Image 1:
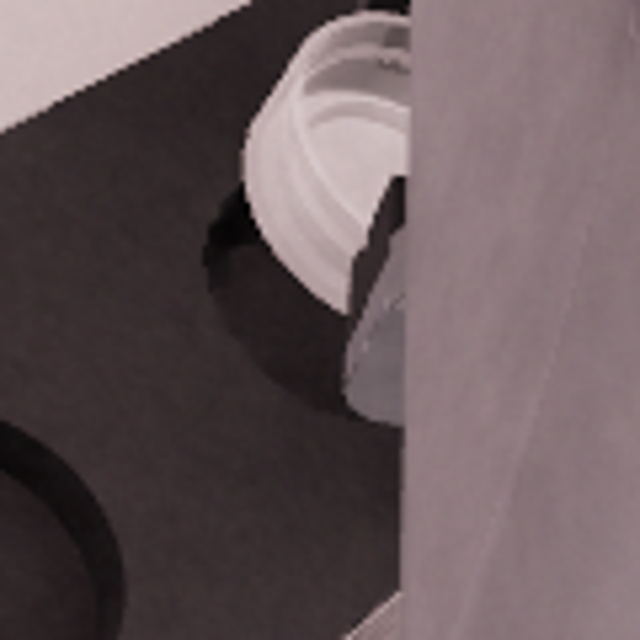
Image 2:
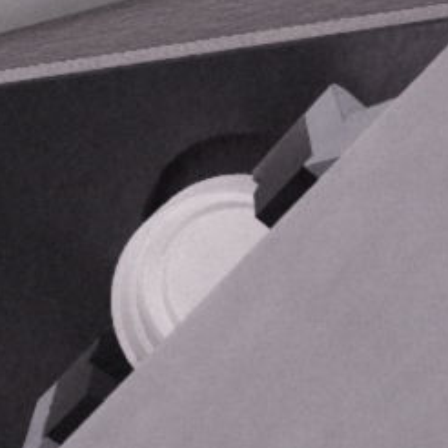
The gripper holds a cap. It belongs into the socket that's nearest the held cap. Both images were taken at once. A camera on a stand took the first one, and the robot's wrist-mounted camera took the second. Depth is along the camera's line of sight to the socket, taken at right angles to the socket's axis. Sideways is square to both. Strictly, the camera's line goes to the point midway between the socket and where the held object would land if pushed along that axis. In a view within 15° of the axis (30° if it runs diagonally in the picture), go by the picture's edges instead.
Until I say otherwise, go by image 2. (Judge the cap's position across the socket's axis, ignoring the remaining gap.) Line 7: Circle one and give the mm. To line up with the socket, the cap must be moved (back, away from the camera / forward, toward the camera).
Forward, toward the camera, 1.5 mm
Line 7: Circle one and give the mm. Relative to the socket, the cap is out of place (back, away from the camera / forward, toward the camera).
Back, away from the camera, 1.5 mm
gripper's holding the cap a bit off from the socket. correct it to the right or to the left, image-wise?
to the left
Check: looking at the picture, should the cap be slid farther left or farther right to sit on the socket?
Farther left
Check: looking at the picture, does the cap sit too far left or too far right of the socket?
Too far right
